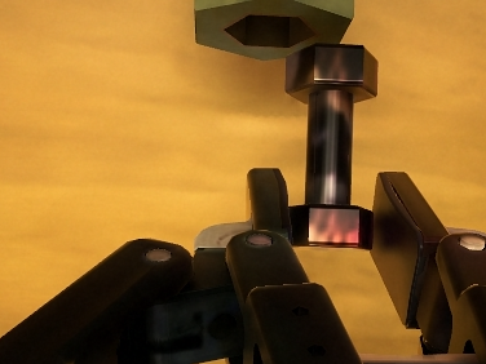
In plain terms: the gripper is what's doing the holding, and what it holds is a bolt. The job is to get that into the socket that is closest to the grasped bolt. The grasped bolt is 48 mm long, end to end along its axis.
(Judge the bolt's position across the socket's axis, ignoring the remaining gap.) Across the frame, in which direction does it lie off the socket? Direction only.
right

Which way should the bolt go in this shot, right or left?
It should go left.

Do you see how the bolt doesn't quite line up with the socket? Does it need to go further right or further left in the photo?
It needs to go further left.

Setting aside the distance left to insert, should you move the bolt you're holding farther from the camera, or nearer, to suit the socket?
Farther

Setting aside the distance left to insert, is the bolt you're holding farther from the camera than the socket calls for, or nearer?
Nearer
